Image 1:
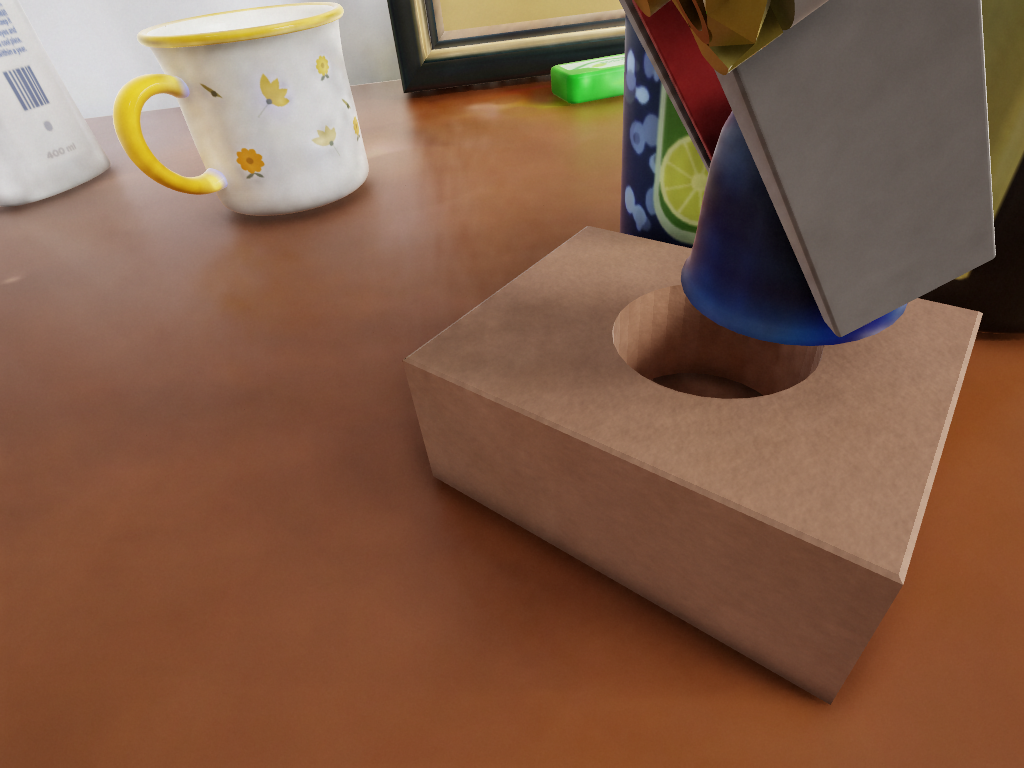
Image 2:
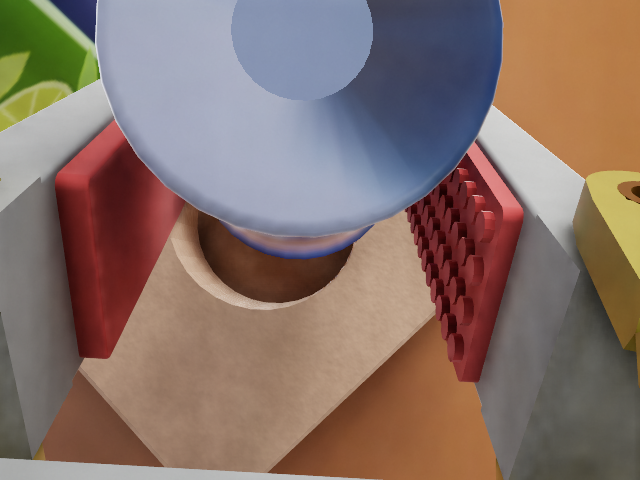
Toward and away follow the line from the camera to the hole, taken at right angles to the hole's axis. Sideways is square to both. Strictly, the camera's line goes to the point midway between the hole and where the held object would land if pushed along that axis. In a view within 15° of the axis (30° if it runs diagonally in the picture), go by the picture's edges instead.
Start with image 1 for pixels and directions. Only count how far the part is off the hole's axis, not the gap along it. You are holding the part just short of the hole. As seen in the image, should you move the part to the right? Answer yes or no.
No
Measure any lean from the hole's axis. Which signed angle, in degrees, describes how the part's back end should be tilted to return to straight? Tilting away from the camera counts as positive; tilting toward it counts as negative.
+5°
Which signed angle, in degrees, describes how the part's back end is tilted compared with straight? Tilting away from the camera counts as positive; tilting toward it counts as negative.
-5°
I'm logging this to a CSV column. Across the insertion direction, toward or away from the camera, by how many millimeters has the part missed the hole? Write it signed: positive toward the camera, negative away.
3.0
